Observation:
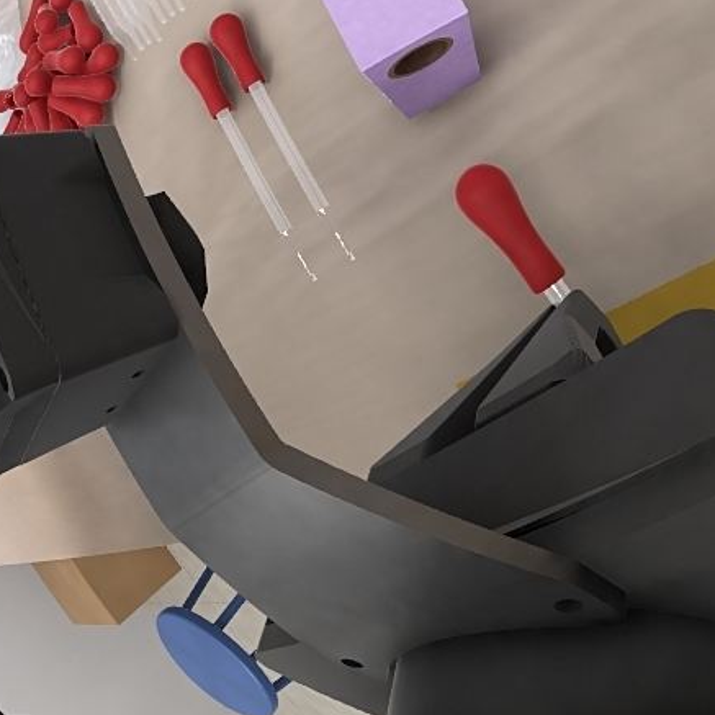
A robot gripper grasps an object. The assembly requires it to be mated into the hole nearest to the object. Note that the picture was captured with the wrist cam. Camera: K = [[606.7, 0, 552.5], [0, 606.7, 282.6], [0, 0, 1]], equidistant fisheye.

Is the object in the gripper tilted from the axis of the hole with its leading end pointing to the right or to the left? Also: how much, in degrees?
Left, 7.0 degrees

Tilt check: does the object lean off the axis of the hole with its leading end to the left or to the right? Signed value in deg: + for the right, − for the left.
-7.0

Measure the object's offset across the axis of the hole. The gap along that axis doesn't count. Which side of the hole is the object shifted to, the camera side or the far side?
The far side, 4.6 mm.

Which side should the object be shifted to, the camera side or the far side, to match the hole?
The camera side, 4.6 mm.

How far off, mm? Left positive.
3.8 mm

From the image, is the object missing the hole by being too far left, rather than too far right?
Yes

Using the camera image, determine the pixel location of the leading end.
(466, 169)

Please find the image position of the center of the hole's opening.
(420, 58)

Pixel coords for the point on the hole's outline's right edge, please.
(447, 43)

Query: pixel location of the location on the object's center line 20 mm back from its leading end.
(511, 230)

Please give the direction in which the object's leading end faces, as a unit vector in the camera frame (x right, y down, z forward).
[-0.59, -0.80, -0.12]

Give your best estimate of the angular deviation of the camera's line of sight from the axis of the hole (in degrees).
72.0 degrees

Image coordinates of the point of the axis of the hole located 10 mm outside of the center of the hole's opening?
(438, 89)

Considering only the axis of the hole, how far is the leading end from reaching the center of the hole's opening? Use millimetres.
31.7 mm

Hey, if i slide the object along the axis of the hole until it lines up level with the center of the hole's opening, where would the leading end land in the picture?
(410, 69)

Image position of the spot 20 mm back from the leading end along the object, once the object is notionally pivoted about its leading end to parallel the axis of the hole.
(504, 235)
